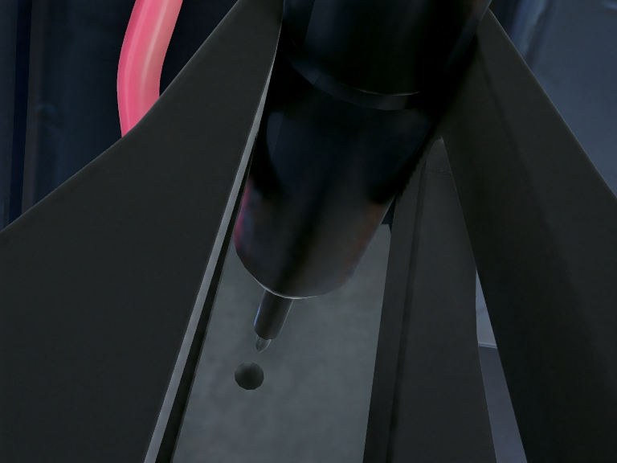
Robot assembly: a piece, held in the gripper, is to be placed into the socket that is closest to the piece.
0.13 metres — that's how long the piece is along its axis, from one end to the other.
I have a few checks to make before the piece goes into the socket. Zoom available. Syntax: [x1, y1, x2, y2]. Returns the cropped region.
[140, 260, 290, 410]
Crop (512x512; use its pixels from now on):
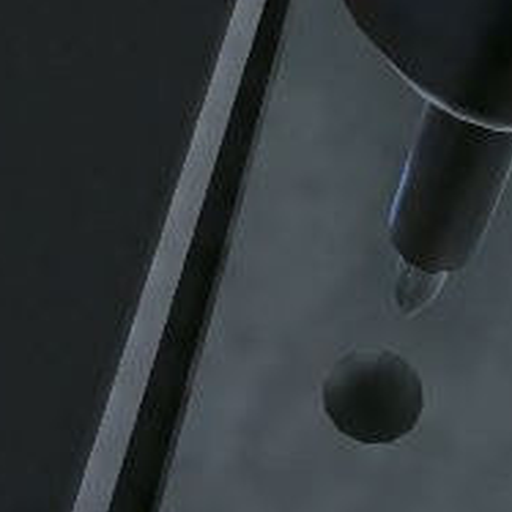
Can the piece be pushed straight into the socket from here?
Yes. It's lined up and straight, so push it straight in.
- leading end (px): [407, 310]
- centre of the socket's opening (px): [373, 395]
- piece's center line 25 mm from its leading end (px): [487, 84]
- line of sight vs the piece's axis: 26°
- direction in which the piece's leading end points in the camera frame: [-0.21, 0.56, 0.80]
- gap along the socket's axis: 12.4 mm
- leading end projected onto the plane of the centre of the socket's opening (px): [374, 394]
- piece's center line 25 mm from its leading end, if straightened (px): [492, 93]
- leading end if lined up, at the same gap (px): [406, 311]
